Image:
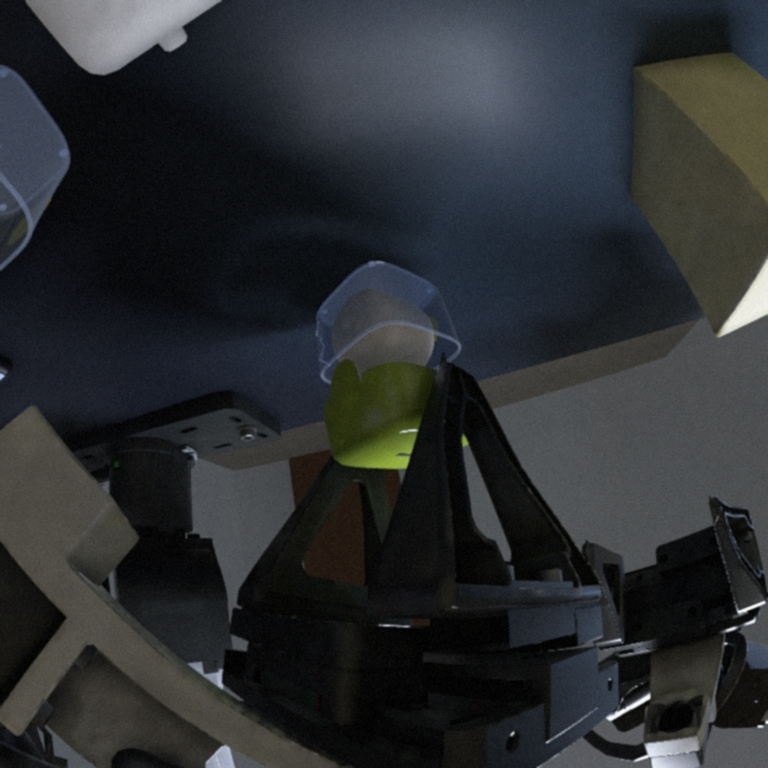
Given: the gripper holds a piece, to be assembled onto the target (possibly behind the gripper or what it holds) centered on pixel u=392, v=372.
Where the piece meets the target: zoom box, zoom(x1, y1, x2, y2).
zoom(290, 320, 450, 480)
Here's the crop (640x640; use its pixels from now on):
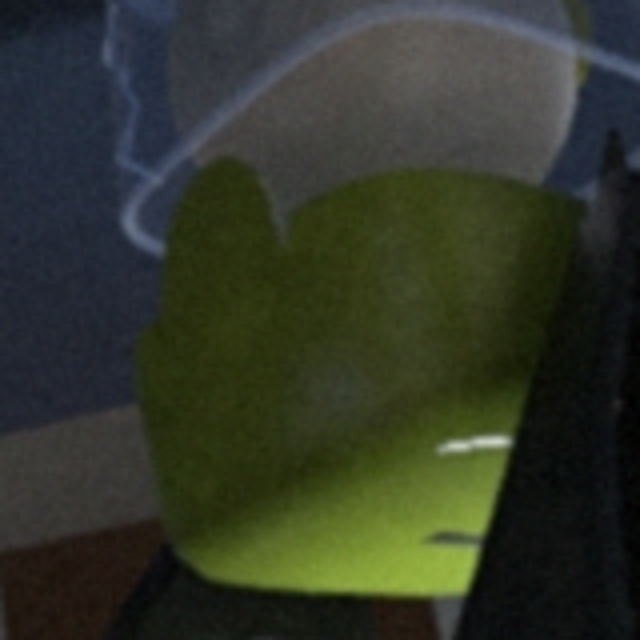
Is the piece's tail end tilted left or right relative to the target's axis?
left
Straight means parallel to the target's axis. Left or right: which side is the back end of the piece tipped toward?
Left
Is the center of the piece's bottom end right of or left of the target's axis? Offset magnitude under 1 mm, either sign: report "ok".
ok
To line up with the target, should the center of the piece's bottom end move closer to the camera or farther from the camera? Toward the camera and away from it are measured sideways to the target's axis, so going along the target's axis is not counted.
farther
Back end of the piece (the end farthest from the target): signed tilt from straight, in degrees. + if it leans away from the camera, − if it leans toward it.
-2°
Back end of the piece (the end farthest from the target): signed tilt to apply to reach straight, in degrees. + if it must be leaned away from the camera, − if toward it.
2°
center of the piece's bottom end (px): (409, 219)
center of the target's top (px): (408, 210)
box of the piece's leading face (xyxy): [173, 141, 608, 280]
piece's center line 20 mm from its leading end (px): (449, 421)
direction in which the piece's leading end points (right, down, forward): [-0.16, -0.88, 0.44]
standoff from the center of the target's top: 2.8 mm
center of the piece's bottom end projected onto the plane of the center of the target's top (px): (403, 192)
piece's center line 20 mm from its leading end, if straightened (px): (455, 422)
